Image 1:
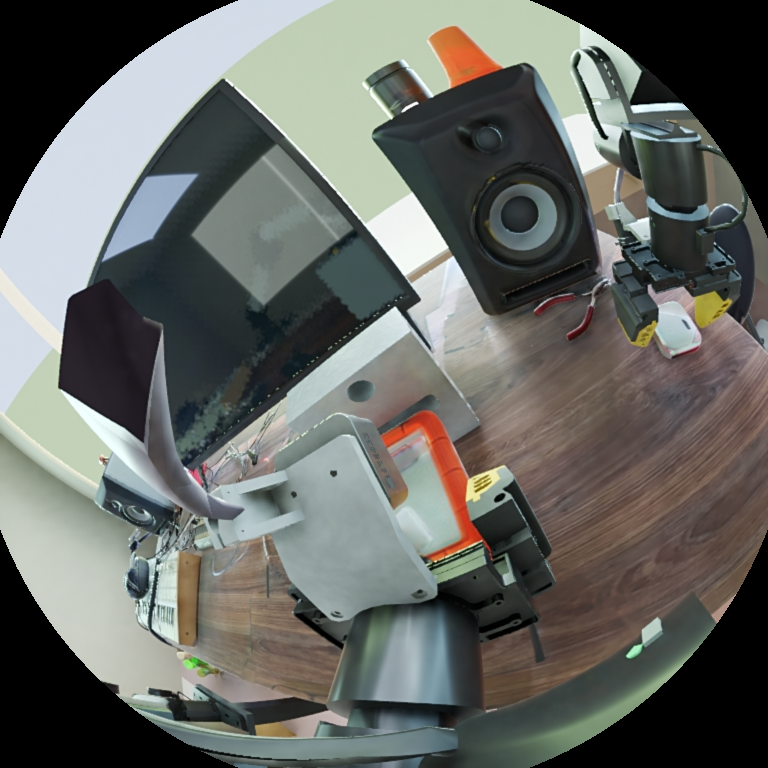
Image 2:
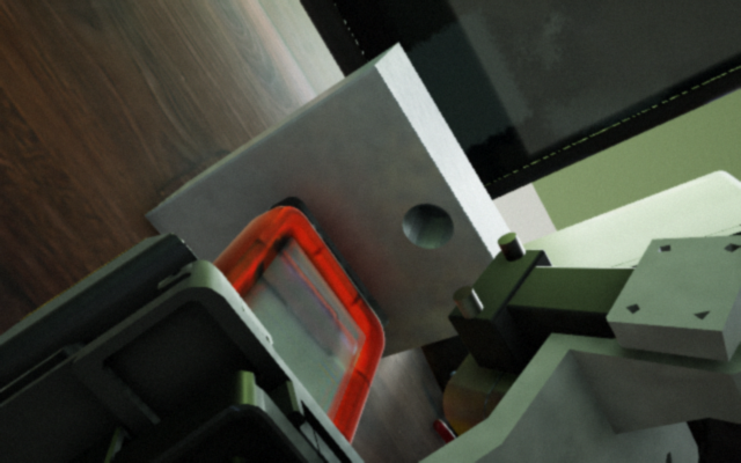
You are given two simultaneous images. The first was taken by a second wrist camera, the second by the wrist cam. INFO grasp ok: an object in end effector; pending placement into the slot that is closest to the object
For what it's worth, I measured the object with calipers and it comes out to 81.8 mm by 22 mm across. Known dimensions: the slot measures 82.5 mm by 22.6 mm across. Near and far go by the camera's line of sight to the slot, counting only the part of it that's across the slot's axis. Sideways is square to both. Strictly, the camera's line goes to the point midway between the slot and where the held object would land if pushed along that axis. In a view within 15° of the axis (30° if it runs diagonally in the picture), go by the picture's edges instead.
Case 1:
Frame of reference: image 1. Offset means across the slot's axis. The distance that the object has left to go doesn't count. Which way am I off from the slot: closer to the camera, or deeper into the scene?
Closer to the camera.

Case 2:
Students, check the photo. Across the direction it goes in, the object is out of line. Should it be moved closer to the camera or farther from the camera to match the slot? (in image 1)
Farther

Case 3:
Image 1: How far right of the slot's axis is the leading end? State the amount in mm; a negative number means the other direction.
-7.5

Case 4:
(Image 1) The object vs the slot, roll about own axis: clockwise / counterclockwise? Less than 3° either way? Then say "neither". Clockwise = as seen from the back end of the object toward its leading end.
neither

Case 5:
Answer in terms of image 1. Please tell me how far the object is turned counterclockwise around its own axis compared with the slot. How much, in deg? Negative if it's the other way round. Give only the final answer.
-1
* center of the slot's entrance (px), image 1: (399, 423)
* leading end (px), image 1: (394, 434)
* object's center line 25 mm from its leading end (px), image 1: (401, 457)
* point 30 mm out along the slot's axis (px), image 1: (408, 449)
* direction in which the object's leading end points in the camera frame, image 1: [-0.22, -0.63, 0.75]
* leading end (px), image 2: (328, 273)
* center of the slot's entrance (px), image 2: (329, 269)
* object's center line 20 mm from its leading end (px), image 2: (312, 300)
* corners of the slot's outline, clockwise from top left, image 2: (261, 211), (296, 192), (393, 324), (357, 336)
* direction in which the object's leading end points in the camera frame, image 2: [0.26, -0.51, 0.82]
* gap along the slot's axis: 14.2 mm
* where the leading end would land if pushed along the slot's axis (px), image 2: (337, 256)
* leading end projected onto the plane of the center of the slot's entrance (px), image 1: (390, 422)
